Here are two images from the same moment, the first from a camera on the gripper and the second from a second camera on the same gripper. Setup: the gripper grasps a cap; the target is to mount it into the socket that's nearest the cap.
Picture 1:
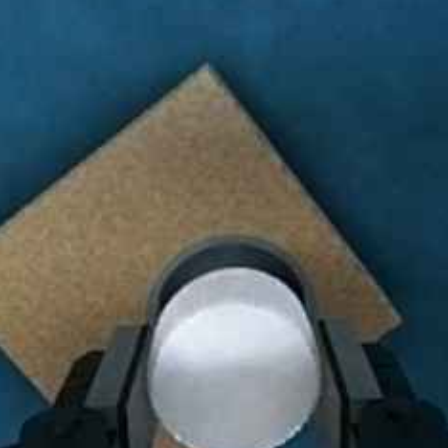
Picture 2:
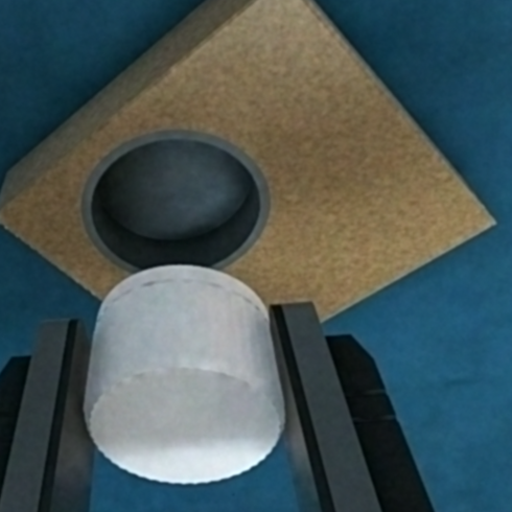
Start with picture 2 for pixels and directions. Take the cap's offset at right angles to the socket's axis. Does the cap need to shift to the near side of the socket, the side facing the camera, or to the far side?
near
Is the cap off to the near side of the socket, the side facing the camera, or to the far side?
far
